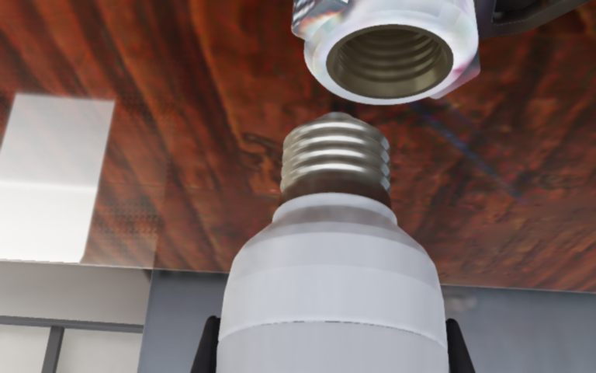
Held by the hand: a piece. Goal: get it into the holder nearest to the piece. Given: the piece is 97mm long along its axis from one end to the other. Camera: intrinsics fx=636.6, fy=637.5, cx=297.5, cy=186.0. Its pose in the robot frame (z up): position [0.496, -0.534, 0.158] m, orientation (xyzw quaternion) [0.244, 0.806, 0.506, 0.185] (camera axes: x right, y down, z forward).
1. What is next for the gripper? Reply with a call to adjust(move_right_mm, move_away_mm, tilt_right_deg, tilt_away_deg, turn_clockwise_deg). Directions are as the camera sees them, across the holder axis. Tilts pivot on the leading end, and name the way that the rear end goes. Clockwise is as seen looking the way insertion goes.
adjust(13.1, 0.4, 0, 3, 0)
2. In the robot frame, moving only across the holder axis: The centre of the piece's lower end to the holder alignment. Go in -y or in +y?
+y
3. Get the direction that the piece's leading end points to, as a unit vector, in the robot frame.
[0.03, 0.04, -1.00]
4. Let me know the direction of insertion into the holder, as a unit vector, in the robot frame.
[0.00, 0.00, -1.00]
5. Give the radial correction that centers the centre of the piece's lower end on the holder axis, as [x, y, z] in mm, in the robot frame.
[-11.1, 7.0, 0.0]
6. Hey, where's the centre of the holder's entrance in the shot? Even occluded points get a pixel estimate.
[388, 64]
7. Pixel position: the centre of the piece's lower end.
[336, 122]
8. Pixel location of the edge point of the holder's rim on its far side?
[386, 95]
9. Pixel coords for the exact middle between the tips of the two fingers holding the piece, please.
[335, 329]
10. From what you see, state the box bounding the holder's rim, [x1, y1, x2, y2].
[333, 28, 446, 95]
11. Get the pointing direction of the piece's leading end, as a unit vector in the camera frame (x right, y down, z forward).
[0.05, -0.88, 0.47]
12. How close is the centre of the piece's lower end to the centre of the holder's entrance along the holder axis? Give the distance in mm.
18 mm
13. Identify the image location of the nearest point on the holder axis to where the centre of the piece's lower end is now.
[389, 122]
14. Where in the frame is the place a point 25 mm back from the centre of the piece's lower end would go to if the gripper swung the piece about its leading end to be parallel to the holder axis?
[334, 214]
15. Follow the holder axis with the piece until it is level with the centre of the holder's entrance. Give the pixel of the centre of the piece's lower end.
[338, 64]
